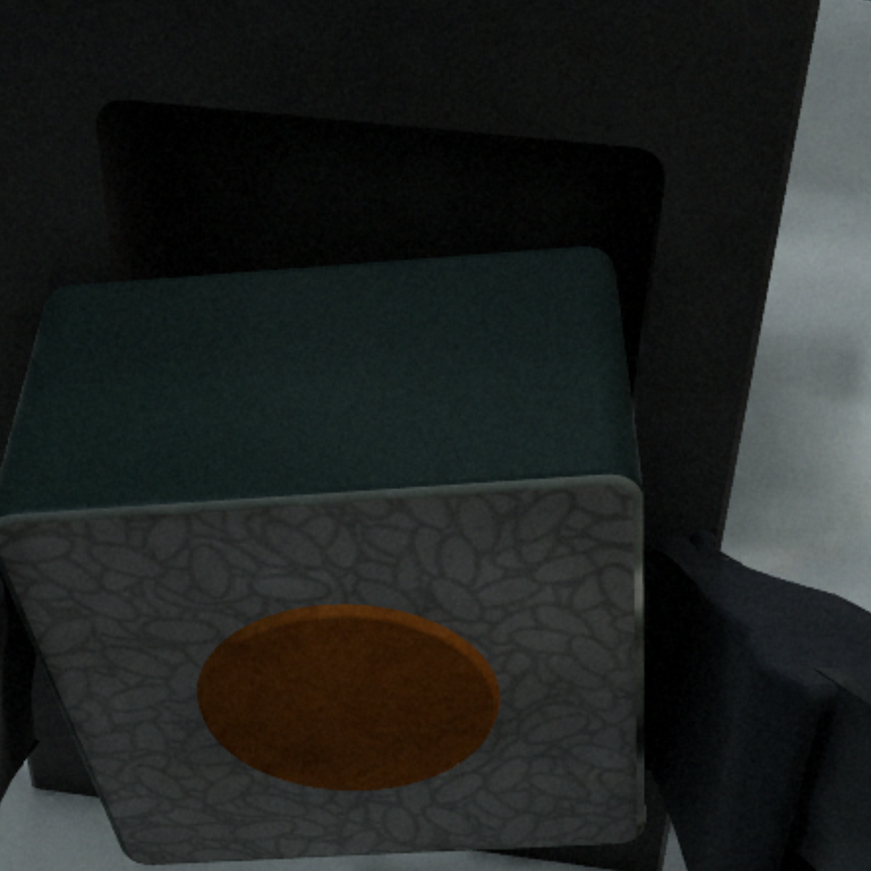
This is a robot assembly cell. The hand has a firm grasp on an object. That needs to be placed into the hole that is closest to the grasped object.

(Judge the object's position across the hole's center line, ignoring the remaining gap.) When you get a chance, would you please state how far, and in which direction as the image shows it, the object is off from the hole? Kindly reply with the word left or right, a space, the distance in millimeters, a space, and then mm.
right 1.0 mm
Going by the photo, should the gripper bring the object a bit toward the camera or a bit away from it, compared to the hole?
A bit toward the camera, 3.9 mm.
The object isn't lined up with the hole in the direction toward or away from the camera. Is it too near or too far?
Too far
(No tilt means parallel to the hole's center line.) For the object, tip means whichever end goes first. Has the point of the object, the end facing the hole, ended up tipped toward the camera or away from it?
Toward the camera
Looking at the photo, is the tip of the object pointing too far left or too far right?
It's pointing too far left.
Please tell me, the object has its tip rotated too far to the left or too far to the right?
Too far to the left.
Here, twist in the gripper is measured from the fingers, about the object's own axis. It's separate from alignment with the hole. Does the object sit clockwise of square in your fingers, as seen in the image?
No
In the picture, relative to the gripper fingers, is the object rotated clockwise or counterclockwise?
It's rotated counterclockwise.
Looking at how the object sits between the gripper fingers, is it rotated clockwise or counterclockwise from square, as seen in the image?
Counterclockwise
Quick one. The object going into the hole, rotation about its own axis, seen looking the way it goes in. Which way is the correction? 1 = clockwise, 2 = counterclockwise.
1
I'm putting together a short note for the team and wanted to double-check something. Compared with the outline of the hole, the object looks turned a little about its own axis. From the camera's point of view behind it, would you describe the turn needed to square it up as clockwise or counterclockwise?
Clockwise
